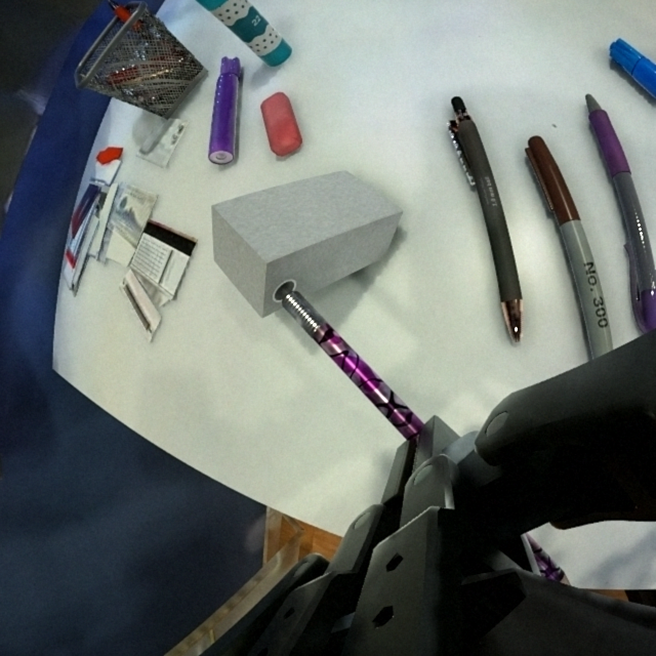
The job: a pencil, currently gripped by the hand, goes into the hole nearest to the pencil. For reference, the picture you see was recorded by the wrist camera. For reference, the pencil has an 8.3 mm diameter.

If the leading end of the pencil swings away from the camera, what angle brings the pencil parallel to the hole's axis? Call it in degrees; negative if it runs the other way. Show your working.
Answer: If it were straight, the pencil would be seen about 61° from end-on
It's seen about 61° from end-on
Its back end leans 61 - 61 = 0°
Final answer: 0

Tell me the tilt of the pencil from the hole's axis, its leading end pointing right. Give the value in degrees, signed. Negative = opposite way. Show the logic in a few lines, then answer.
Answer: Leading end at (289, 297)
50 mm back along its center line: (380, 395)
If it were straight, that would be at (381, 395)
The difference has a component of 0.6 px left
At about 3.01 px/mm, that's 0.6 / 3.01 = 0.2 mm
Its back end leans asin(0.2 / 50) = 0° that way
Final answer: 0

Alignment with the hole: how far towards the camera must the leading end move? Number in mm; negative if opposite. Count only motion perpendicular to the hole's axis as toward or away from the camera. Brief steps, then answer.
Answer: Leading end at (289, 297), hole at (284, 290)
Gap along the axis ≈ 5.9 mm
Pushed straight in, it lands at (280, 288)
Its miss has a component of 4.8 px closer to the camera
Scale that way ≈ 1.3 px/mm
Offset = 4.8 / 1.3 = 3.7 mm
Final answer: -3.7

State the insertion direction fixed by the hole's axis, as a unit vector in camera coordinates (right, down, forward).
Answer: [-0.65, -0.68, 0.35]

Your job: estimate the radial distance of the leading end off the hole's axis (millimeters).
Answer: 3.8 mm
